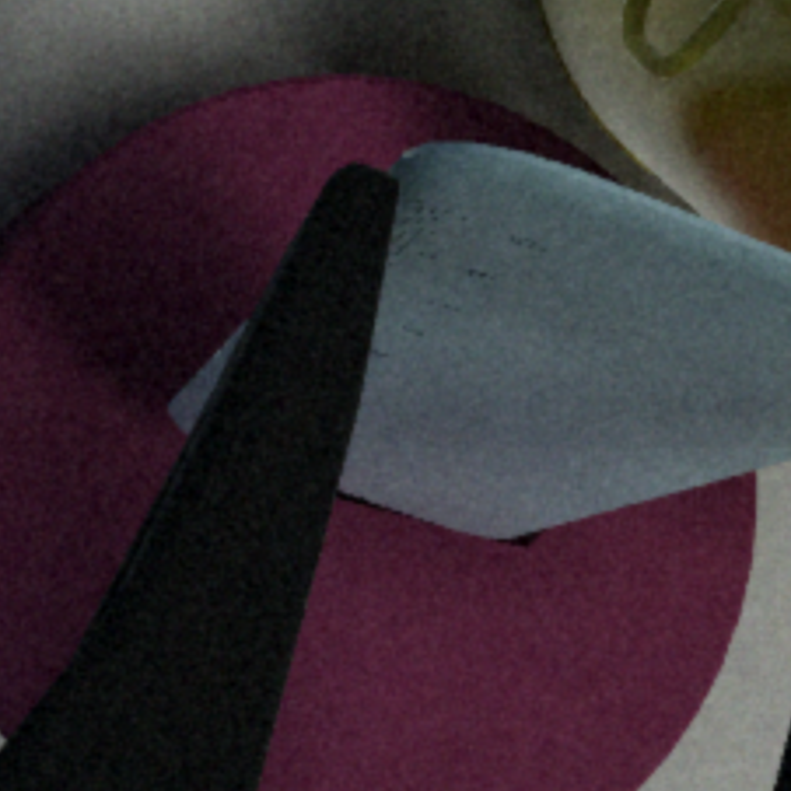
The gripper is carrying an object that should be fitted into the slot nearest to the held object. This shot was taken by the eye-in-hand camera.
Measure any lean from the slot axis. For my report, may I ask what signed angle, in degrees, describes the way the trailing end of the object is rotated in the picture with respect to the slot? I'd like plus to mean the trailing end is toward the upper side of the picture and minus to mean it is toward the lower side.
+4°

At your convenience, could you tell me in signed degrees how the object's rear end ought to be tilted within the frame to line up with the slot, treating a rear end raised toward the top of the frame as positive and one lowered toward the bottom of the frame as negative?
-4°

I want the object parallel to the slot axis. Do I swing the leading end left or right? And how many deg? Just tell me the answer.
Left, 1°

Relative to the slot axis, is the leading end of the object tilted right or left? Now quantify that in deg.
Right, 1°

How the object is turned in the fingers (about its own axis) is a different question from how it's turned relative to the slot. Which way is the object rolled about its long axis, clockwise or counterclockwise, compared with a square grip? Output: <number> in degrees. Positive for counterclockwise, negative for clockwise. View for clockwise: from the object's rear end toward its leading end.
-2

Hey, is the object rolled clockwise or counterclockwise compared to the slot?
Clockwise

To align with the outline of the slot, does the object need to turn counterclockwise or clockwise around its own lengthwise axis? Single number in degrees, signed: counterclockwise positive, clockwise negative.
4

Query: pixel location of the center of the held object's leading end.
(333, 482)

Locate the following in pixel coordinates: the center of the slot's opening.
(369, 489)

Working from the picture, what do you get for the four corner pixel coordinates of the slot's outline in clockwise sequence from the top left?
(191, 422), (546, 518), (538, 552), (182, 457)

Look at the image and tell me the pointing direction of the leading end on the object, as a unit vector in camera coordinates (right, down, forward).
[-0.32, 0.14, 0.94]

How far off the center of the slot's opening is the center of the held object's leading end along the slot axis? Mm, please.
Can't tell exactly from nearly end-on: probably 0 to 19 mm. A look from the side would settle it.
